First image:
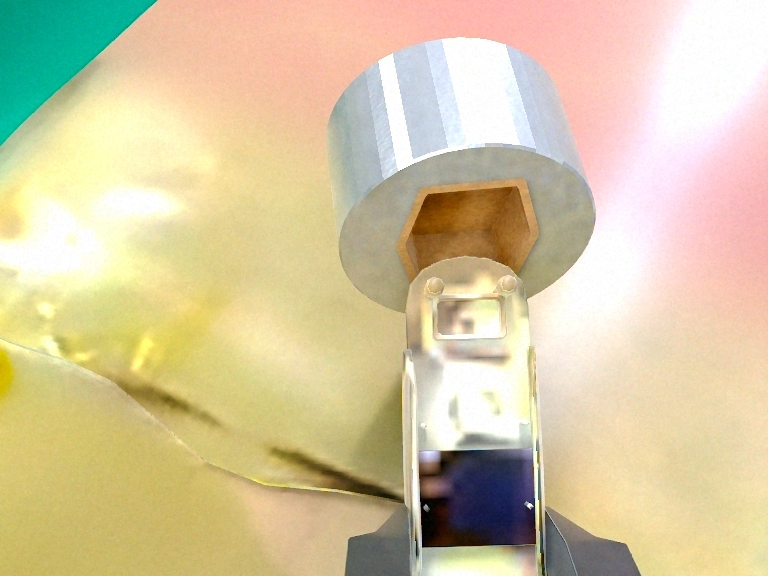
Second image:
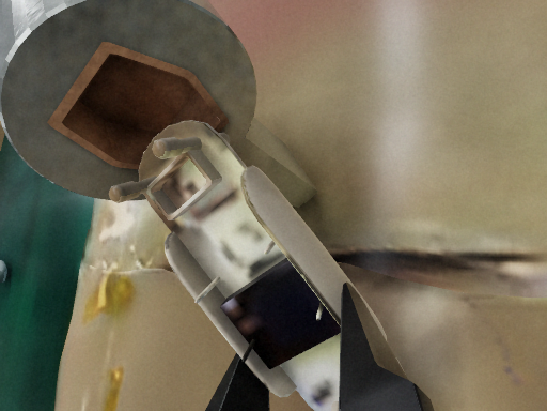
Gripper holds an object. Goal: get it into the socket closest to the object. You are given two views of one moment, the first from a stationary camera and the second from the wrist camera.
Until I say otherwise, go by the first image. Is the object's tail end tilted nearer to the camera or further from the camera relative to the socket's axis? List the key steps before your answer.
If it were straight, the object would be seen about 50° from end-on
It's seen about 82° from end-on
Its tail end leans 82 - 50 = 32° further from the camera, so its leading end points nearer to the camera
So: Further
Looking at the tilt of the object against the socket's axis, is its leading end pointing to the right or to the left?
Right
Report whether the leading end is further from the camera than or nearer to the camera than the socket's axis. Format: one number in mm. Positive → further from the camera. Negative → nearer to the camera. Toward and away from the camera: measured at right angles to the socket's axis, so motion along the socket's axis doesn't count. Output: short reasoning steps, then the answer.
The first image: leading end at (464, 256), socket at (468, 240)
The second image: leading end at (156, 136), socket at (150, 122)
Let g be the gap along the axis, d the offset away from the first image's camera, and s the offset to the right in the first image
s ≈ -1.5 mm
In the first image it looks 3.5 mm out along the axis: 0.76 g + 0.65 d = 3.5
In the second image it looks -0.1 mm across the axis (right is positive): 0.75 d + 0.66 s = -0.1
Solving: g = 3.6 mm, d = 1.2 mm
So: +1.2
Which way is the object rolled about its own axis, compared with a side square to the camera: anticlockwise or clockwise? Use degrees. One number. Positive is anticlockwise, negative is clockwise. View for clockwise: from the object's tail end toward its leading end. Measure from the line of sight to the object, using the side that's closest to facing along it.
-5
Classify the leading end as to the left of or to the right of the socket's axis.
Left
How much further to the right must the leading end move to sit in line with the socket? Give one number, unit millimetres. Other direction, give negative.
+1.5
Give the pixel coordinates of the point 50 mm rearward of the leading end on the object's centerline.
(473, 474)
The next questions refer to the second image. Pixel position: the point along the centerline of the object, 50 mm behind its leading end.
(276, 289)
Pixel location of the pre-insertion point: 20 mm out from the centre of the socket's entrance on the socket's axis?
(173, 176)
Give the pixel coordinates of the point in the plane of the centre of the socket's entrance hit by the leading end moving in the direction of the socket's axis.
(152, 128)
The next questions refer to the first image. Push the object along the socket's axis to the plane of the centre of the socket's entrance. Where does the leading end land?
(462, 244)
